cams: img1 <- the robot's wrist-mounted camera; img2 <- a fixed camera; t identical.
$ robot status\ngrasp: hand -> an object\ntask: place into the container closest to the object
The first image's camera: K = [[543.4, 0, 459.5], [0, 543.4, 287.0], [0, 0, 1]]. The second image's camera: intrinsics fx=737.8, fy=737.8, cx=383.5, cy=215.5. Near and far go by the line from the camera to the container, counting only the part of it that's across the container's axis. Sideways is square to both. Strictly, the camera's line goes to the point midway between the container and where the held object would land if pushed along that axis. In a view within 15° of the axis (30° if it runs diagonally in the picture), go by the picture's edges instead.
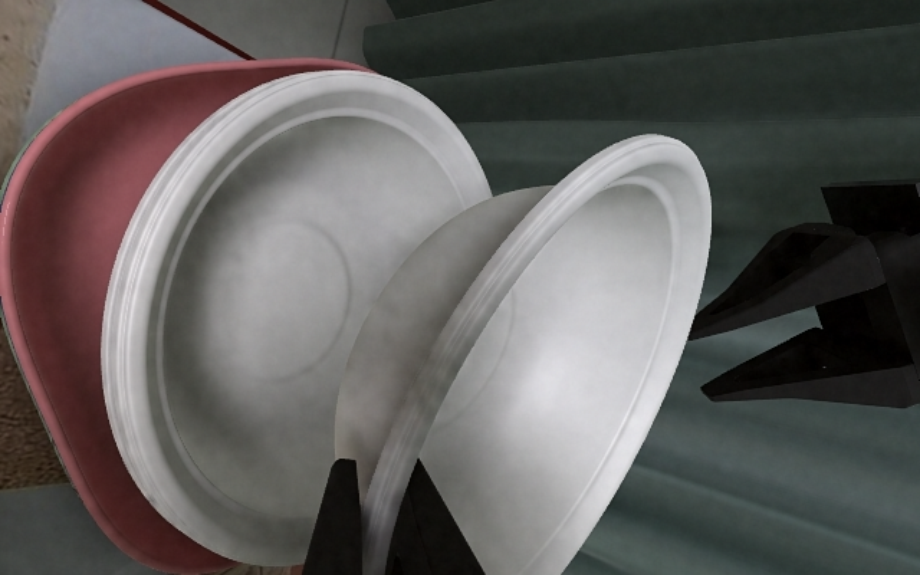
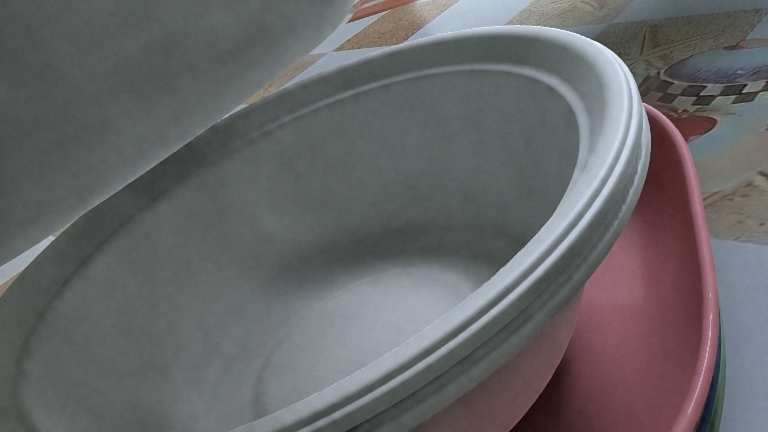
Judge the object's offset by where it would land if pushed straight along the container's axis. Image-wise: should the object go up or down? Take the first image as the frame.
Up

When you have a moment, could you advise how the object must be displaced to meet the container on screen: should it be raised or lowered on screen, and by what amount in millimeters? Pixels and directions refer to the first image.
Raised, 2 mm

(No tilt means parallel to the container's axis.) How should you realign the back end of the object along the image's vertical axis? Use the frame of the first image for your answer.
Tilt it up

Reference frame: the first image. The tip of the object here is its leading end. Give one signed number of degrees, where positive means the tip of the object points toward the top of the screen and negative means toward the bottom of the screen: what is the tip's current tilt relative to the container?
13

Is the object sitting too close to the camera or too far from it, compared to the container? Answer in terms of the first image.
Too far

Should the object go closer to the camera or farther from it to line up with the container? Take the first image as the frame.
Closer

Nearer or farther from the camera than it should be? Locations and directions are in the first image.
farther
